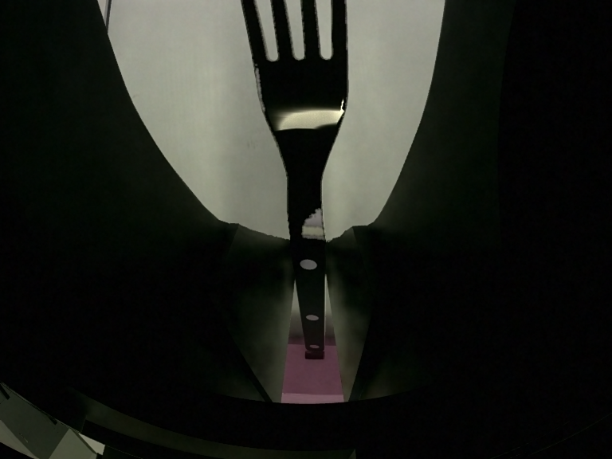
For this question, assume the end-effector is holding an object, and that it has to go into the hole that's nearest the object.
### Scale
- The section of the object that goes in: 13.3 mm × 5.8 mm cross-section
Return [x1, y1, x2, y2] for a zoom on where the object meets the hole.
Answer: [270, 290, 370, 390]
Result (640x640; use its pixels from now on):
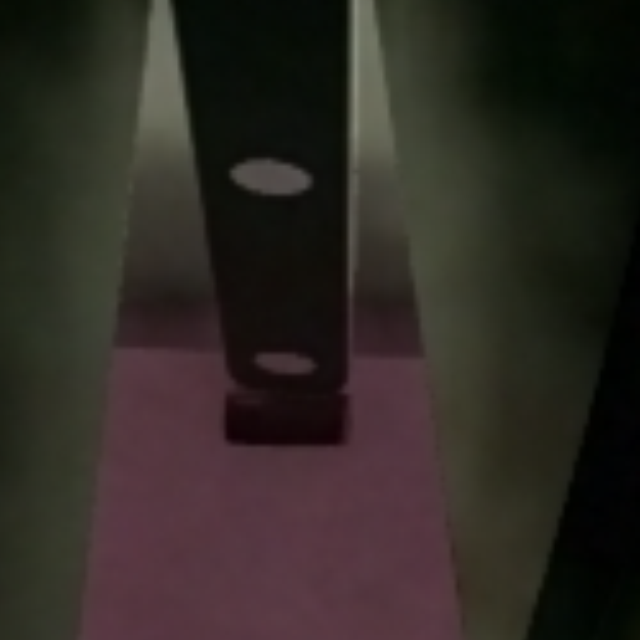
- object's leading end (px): x=290, y=375
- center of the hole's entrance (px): x=287, y=417
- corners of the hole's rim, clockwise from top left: x=224, y=387, x=351, y=391, x=351, y=447, x=222, y=444
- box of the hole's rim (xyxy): [222, 387, 351, 447]
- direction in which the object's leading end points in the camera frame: [0.05, 0.69, 0.73]
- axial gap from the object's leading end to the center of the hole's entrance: 12.3 mm
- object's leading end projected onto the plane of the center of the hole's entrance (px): x=284, y=417
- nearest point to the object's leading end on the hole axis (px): x=293, y=376
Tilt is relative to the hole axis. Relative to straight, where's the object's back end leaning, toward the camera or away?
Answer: It's leaning toward the camera.
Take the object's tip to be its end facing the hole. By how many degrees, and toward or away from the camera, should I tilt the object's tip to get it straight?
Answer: 6 degrees, toward the camera.
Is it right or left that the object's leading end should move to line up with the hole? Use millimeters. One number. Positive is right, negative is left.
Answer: 0.3
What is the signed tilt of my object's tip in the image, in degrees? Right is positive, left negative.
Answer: 3°
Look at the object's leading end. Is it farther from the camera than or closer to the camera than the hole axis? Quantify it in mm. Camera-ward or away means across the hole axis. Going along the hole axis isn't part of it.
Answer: 0.0 mm
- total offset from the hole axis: 0.3 mm
